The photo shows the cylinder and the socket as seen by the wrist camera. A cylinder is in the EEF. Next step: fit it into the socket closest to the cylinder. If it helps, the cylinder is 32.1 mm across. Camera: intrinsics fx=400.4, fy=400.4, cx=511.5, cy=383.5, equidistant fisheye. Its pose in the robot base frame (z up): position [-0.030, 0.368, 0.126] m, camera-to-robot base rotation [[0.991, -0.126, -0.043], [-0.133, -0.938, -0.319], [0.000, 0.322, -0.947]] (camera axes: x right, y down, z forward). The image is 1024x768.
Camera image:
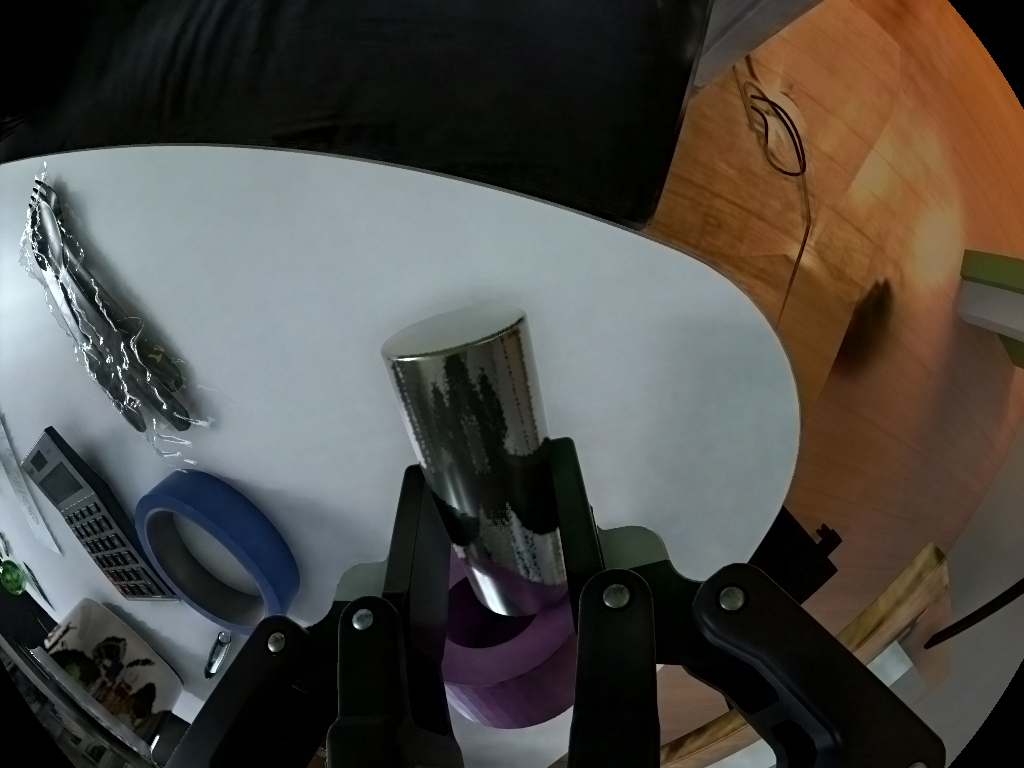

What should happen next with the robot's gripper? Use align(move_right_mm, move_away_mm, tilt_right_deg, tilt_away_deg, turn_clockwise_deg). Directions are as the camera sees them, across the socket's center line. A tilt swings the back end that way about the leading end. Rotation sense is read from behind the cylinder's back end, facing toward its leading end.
align(-13.8, -2.7, -3, 7, 0)
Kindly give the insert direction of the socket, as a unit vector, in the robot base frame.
[0.16, -0.99, 0.00]
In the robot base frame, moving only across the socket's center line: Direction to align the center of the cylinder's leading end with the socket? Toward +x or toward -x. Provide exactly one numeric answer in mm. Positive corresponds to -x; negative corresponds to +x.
12
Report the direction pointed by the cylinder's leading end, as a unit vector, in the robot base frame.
[0.07, -0.99, -0.10]
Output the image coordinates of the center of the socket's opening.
[488, 604]
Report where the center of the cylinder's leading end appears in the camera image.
[522, 575]
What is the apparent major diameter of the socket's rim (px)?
108 px
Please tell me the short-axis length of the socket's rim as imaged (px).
76 px
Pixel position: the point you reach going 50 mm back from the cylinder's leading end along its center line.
[485, 449]
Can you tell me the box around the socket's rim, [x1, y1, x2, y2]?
[437, 566, 541, 648]
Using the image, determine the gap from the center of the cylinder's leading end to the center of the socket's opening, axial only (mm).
3 mm
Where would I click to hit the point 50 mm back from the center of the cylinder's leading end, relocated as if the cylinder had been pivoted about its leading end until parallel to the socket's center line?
[469, 442]
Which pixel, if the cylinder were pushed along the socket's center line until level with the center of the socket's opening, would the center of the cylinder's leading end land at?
[525, 581]
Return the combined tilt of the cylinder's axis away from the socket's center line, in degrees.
8 degrees
